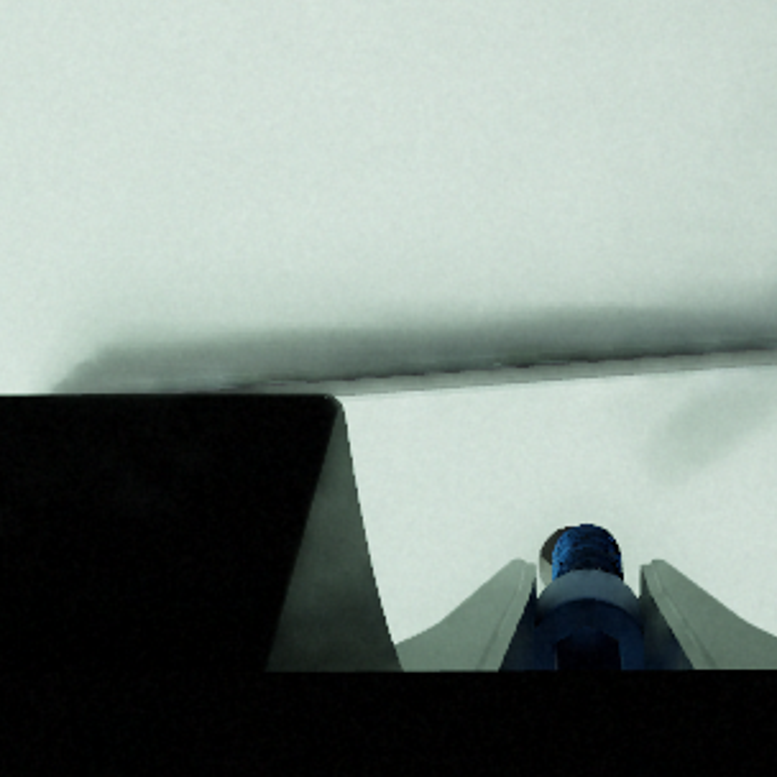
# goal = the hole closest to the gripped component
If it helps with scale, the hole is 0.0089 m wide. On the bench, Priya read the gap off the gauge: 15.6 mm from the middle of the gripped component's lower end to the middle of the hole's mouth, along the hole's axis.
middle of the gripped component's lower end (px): (587, 557)
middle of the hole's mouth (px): (573, 562)
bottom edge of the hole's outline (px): (574, 600)
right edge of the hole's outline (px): (608, 562)
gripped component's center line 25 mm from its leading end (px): (586, 648)
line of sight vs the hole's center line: 15 deg
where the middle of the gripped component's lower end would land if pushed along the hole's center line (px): (577, 524)

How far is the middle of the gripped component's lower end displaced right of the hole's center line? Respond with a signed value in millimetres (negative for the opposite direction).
1

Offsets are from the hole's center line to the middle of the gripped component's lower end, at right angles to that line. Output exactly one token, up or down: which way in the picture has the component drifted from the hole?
up

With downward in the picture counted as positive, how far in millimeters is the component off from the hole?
-5 mm

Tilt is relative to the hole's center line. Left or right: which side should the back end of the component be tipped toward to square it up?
Right

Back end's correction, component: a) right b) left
a

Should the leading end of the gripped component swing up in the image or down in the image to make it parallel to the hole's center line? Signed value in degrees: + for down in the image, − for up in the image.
5

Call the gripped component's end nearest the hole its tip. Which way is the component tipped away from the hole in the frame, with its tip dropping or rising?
rising
